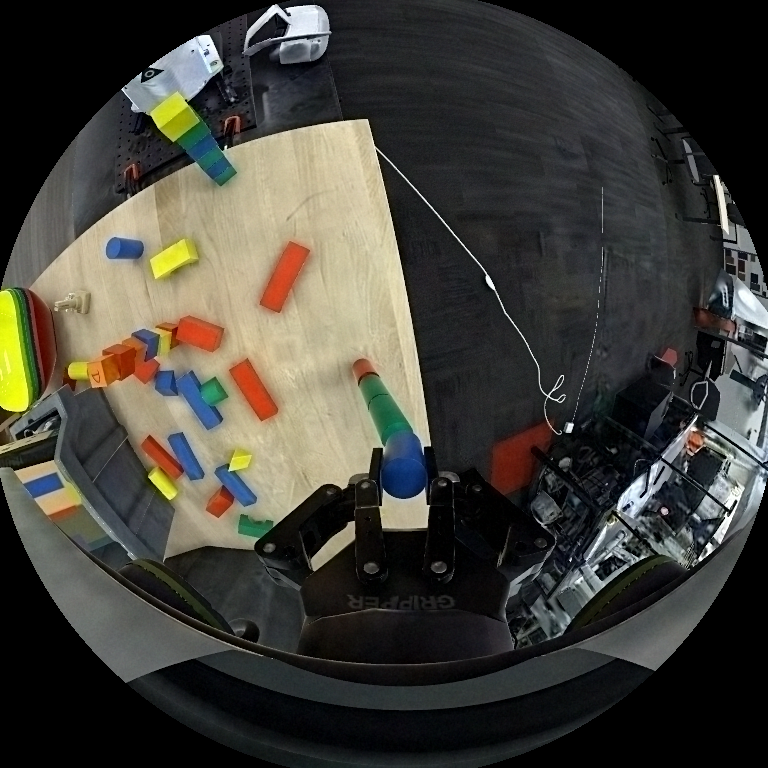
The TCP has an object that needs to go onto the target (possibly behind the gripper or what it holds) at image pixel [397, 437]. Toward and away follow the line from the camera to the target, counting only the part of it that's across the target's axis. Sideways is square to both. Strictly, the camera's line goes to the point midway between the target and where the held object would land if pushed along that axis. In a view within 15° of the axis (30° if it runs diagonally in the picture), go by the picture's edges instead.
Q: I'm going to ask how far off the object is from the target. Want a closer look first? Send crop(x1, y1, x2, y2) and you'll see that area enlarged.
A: crop(340, 410, 480, 550)
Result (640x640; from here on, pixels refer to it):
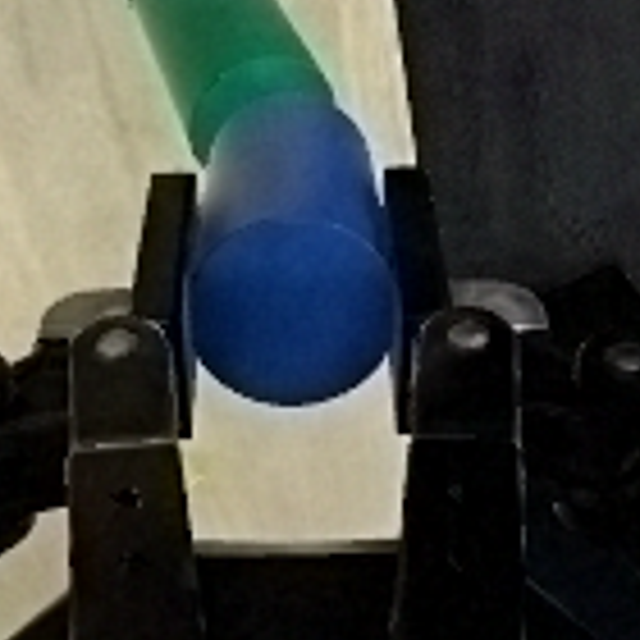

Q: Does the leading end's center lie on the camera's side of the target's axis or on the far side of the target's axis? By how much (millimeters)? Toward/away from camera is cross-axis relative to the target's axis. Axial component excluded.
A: Far side, 0.4 mm

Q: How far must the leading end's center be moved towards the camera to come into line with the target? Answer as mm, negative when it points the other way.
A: 0.4

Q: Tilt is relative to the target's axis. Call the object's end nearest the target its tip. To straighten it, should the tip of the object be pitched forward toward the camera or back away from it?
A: The tip should be pitched forward toward the camera.

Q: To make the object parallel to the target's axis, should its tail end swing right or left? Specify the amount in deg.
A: Right, 9°

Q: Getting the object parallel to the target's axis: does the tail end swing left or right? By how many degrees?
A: Right, 9°

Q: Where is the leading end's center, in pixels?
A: [289, 169]

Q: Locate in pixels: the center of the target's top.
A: [264, 124]

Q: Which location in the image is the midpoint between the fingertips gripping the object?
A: [290, 220]

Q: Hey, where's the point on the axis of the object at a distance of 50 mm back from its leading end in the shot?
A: [292, 287]

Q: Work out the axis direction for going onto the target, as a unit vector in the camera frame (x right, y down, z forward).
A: [-0.23, -0.36, 0.90]

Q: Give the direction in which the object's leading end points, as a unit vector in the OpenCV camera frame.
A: [0.06, -0.11, 0.99]

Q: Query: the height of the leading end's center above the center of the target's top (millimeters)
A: 15.3 mm

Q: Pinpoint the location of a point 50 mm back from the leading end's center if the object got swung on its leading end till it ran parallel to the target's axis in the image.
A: [386, 353]

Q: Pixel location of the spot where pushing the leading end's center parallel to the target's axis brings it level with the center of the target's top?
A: [266, 125]

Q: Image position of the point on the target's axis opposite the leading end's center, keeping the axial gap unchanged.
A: [287, 169]
